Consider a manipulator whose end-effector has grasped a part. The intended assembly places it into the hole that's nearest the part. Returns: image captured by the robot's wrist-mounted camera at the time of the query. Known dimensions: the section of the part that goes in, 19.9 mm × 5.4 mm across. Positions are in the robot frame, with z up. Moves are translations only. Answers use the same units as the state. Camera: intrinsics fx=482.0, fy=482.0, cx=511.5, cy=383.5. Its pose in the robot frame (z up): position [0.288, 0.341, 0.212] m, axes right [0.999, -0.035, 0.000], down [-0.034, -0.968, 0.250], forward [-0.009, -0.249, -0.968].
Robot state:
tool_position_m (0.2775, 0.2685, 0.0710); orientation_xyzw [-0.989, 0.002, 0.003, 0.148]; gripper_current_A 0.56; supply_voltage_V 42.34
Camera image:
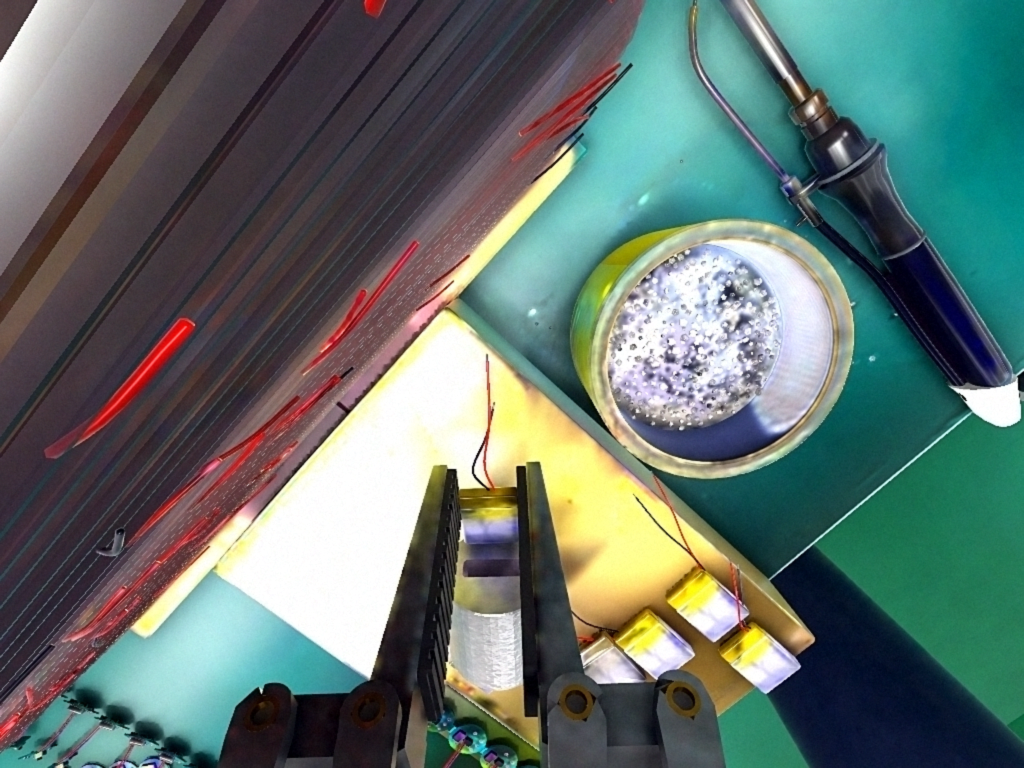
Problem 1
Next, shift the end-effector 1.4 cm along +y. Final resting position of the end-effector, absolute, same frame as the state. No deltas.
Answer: (0.2775, 0.2825, 0.0710)

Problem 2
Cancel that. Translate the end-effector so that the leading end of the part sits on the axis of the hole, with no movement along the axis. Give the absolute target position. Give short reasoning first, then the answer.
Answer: Now at (0.2775, 0.2685, 0.0710)
Move by (0.0012, -0.0026, 0.0120)
x: 0.2775 + 0.0012 = 0.2787
y: 0.2685 - 0.0026 = 0.2659
z: 0.0710 + 0.0120 = 0.0830
So: (0.2787, 0.2659, 0.0830)
